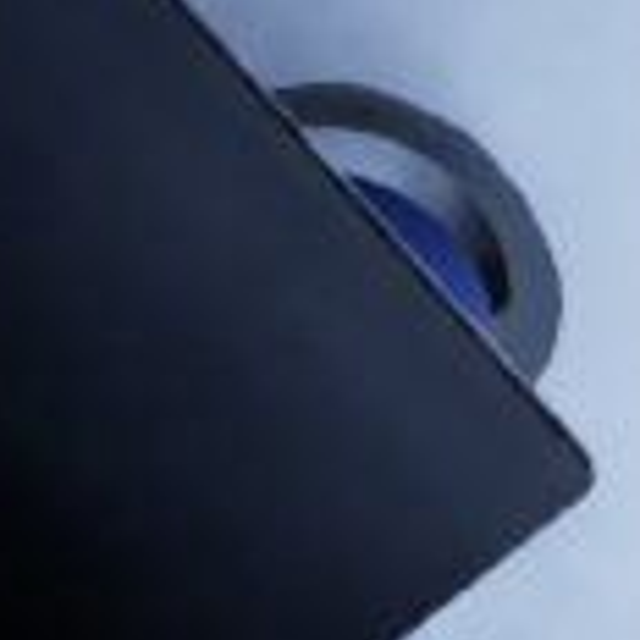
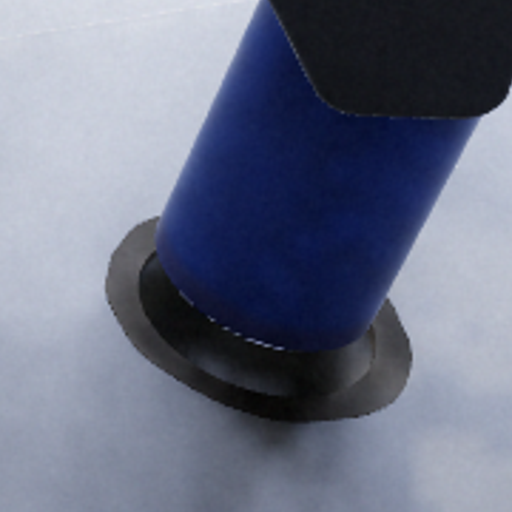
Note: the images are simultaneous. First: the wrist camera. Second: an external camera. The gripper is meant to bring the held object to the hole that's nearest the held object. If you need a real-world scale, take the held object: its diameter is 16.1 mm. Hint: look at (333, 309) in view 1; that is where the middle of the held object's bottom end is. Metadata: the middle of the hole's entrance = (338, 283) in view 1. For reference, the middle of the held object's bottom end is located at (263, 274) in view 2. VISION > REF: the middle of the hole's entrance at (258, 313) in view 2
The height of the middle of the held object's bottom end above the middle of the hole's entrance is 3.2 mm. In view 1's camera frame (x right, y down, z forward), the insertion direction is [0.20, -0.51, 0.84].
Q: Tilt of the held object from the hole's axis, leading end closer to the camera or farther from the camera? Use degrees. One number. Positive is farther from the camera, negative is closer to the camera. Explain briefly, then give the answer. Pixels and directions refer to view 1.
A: If it were straight, the held object would be seen about 32° from end-on
It's seen about 35° from end-on
Its back end leans 35 - 32 = 3° farther from the camera, so its leading end points closer to the camera
Answer: -3

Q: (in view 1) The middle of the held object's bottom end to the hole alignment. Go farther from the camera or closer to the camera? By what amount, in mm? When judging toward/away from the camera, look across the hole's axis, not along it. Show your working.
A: View 1: leading end at (333, 309), hole at (338, 283)
View 2: leading end at (263, 274), hole at (258, 313)
Let g be the gap along the axis, d the offset away from view 1's camera, and s the offset to the right in view 1
s ≈ 0.3 mm
In view 1 it looks 1.2 mm out along the axis: 0.53 g + 0.85 d = 1.2
In view 2 it looks 2.6 mm out along the axis: 0.81 g + 0.37 d + 0.46 s = 2.6
Solving: g = 3.3 mm, d = -0.7 mm
Answer: 0.7 mm farther
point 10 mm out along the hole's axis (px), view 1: (295, 386)
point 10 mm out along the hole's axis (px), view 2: (303, 199)
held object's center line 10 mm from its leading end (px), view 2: (318, 163)
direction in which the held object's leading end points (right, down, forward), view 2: [-0.37, 0.72, 0.59]
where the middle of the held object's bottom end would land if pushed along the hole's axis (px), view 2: (249, 310)
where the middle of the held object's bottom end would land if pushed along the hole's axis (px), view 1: (347, 276)

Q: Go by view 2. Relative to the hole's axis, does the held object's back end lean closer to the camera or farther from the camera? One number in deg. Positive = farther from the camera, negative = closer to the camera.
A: 0
